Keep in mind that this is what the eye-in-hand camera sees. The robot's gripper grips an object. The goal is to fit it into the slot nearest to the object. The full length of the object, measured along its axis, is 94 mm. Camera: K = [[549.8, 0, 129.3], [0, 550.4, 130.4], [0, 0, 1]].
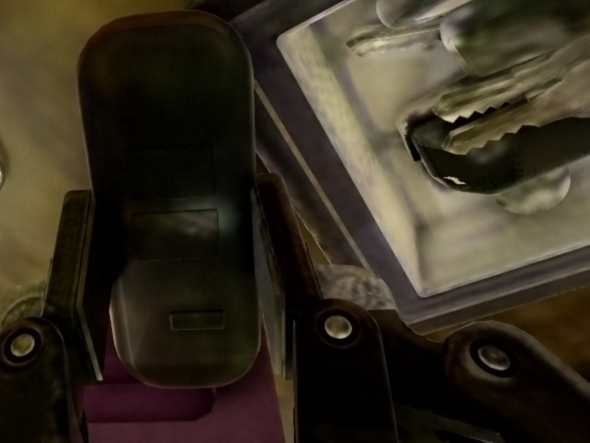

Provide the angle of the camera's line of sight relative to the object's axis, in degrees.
44 degrees
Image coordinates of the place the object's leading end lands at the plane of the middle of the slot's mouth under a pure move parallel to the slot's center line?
(191, 382)
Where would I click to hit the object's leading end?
(190, 377)
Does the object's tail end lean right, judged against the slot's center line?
Yes
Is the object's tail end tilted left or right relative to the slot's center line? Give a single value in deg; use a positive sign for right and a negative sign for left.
2
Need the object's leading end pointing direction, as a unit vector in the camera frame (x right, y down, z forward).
[0.11, 0.93, 0.36]
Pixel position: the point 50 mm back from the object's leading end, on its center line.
(174, 207)
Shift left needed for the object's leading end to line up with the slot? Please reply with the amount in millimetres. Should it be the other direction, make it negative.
14.5
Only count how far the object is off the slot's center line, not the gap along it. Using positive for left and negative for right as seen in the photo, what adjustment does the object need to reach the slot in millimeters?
+14.5 mm
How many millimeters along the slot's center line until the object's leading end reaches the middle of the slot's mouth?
2.4 mm
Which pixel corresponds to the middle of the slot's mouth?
(135, 387)
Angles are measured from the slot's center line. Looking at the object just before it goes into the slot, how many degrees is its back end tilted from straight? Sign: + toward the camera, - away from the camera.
-13°
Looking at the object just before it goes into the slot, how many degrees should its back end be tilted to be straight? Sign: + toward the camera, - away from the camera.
+13°
